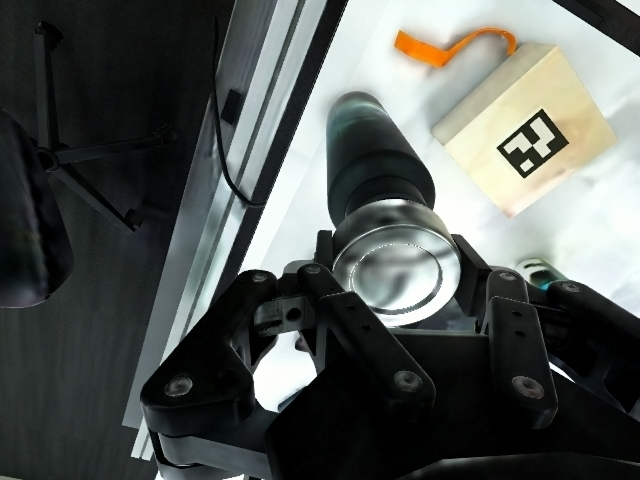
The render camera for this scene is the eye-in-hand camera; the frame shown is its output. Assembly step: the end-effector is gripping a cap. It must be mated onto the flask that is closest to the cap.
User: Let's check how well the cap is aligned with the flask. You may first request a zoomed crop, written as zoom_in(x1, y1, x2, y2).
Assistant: zoom_in(300, 140, 500, 340)
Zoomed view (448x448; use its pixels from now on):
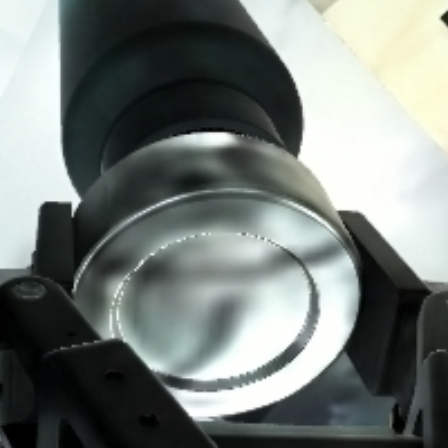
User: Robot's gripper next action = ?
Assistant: Shift the cap 3.9 mm right and 9.2 mm farther from the camera. Then guide it straight on.
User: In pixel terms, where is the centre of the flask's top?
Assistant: [202, 206]
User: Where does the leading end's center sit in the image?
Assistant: [198, 250]
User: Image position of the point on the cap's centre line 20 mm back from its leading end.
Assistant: [212, 311]
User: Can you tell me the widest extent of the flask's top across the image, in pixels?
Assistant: 197 px
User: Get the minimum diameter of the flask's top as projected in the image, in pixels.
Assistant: 164 px
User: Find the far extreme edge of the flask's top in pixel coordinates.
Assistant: [224, 280]
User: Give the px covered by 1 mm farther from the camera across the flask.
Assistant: 3.4
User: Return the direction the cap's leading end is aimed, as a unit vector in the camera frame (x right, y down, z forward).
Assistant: [0.02, -0.55, 0.83]
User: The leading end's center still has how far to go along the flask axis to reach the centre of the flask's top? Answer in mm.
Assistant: 31.2 mm
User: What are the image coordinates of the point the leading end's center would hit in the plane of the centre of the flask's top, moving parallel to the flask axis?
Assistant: [178, 180]
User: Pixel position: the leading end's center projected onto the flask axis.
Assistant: [225, 278]
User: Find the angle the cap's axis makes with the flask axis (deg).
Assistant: 2°
